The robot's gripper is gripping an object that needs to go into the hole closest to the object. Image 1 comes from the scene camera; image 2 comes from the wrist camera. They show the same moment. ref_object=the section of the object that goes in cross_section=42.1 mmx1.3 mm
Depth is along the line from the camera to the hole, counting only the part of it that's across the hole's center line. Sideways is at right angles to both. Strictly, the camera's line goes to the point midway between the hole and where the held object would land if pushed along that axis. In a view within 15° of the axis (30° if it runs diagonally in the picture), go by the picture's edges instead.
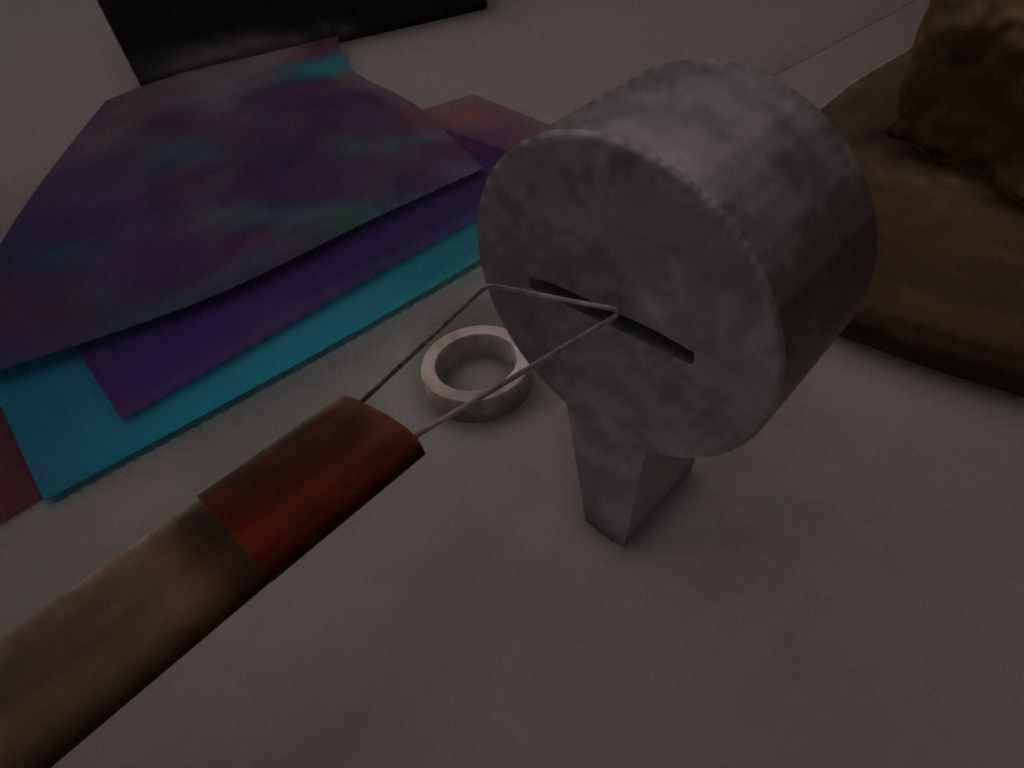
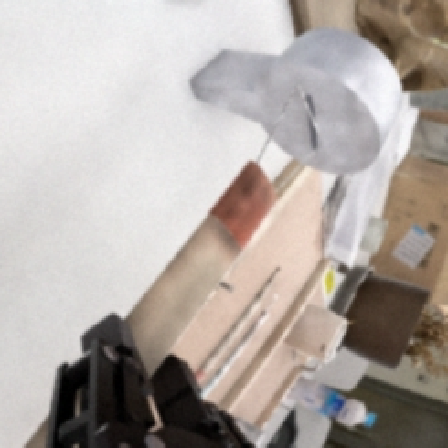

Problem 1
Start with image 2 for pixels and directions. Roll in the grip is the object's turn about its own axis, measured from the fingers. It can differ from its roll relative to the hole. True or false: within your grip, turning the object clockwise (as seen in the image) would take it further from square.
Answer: True
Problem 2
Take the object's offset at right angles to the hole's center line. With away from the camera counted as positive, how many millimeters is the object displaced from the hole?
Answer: -12 mm
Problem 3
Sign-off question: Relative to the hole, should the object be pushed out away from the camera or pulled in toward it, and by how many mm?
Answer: Out away from the camera, 12 mm
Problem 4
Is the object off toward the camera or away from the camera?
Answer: toward the camera
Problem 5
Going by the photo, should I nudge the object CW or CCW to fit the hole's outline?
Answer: Nudge it 14° CW.
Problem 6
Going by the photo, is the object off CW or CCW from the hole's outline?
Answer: It's off 14° CCW.
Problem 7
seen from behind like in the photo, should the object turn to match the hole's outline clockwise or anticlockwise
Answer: clockwise
